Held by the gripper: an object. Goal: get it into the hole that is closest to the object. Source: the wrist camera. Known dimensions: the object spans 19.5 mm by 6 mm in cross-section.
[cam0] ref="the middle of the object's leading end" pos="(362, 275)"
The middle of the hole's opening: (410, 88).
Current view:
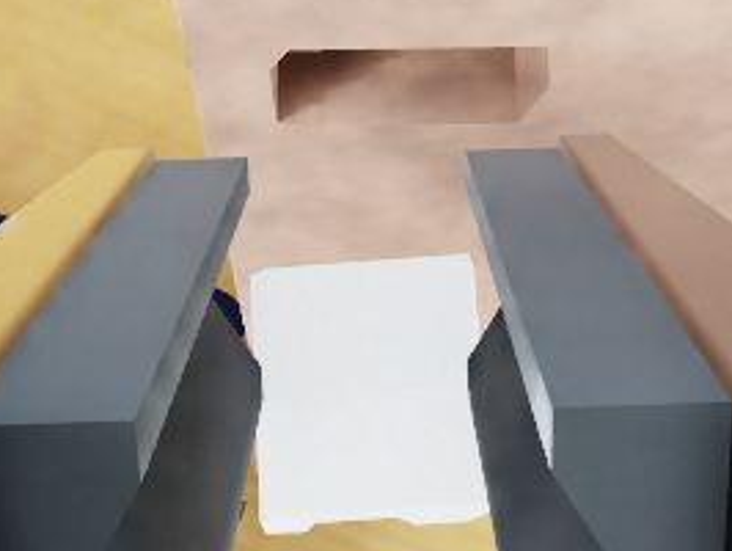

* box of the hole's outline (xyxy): [271, 46, 549, 125]
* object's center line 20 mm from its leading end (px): (375, 495)
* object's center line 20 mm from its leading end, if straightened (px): (362, 487)
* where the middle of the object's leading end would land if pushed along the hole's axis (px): (362, 127)

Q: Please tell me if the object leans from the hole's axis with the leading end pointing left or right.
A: left

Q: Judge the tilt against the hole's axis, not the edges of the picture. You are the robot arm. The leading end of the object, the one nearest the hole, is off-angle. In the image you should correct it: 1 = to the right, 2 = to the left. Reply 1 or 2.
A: 1

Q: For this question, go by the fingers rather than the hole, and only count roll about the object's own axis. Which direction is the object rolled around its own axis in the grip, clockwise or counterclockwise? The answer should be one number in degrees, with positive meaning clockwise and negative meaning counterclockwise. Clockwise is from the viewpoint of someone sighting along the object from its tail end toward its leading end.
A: -2

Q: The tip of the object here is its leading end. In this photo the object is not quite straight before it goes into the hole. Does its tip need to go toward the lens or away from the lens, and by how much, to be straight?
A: Away from the lens, 7°

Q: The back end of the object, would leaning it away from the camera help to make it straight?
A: No

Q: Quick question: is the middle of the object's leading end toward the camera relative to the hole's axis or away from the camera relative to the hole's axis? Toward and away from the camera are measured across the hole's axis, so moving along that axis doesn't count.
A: away

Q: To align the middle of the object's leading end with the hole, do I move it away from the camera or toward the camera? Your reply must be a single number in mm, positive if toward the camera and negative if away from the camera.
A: 5.7
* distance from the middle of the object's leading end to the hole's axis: 7.1 mm
